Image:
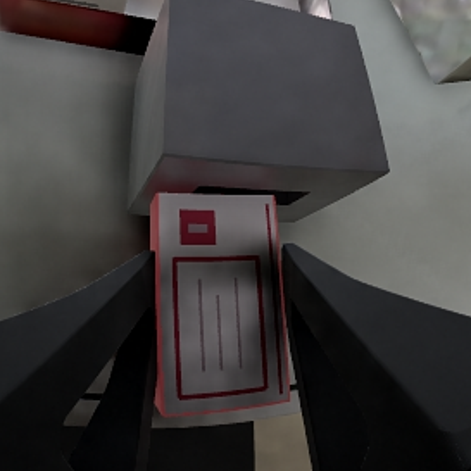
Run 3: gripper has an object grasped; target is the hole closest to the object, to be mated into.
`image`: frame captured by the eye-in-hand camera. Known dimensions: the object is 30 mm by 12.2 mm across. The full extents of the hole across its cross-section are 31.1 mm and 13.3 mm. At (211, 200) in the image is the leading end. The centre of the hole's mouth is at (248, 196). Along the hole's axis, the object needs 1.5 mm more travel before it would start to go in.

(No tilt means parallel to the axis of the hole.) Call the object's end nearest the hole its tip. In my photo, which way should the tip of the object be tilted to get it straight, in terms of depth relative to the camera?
Away from the camera

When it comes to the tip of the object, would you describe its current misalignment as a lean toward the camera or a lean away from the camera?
Toward

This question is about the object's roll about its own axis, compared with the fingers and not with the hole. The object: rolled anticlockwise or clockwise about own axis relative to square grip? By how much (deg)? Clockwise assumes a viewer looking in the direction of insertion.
clockwise, 18 deg

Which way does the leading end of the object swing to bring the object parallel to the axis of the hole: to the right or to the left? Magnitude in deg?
right, 1 deg

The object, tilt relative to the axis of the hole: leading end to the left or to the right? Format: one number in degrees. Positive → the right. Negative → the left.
-1

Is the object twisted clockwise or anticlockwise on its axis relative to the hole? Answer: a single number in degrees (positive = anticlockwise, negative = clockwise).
4

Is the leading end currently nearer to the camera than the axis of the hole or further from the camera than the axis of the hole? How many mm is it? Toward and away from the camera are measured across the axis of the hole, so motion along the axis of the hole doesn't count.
nearer, 4 mm

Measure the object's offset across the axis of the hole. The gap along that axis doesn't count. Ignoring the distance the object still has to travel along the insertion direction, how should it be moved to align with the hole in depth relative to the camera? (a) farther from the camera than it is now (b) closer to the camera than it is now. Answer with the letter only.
a

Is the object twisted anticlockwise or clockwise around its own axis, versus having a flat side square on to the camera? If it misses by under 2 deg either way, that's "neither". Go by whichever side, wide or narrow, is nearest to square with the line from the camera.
clockwise

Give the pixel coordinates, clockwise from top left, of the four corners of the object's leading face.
(156, 192), (274, 194), (258, 205), (150, 203)

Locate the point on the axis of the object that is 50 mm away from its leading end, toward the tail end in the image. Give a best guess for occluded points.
(221, 394)

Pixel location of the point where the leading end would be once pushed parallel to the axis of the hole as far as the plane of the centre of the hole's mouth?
(211, 194)
